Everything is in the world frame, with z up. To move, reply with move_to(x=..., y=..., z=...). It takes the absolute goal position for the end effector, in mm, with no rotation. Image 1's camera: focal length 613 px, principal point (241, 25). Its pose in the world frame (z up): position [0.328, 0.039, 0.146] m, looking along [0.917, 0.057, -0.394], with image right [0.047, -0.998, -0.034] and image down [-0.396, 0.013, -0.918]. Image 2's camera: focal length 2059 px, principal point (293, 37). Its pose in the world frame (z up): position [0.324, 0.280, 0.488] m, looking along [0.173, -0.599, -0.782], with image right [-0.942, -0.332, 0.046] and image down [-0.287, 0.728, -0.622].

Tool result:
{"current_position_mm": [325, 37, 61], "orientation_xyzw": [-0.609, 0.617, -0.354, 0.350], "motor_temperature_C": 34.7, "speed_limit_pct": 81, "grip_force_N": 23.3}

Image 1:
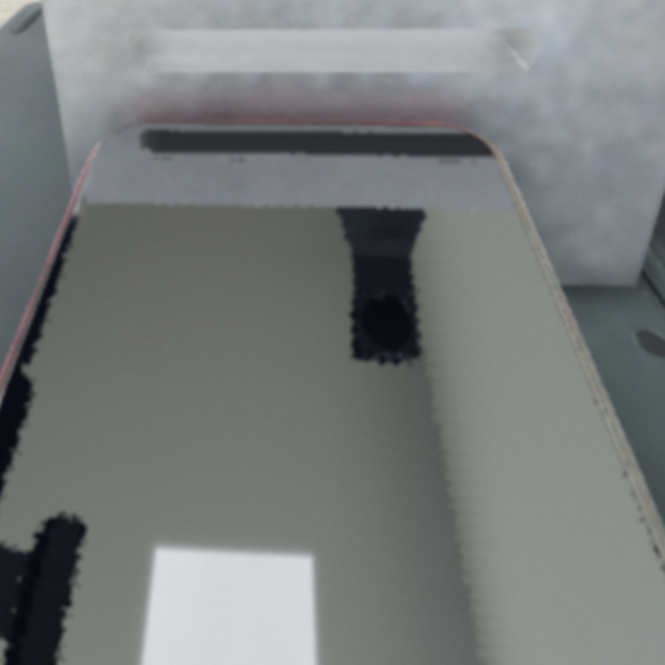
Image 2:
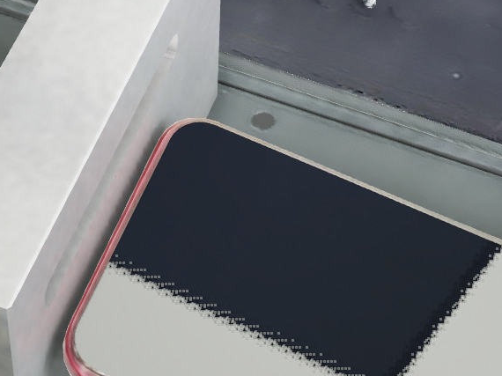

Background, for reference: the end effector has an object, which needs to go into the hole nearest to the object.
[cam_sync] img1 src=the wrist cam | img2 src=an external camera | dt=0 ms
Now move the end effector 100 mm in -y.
move_to(x=325, y=-63, z=61)
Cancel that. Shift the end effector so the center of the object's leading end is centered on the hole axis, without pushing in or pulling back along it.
move_to(x=325, y=30, z=78)
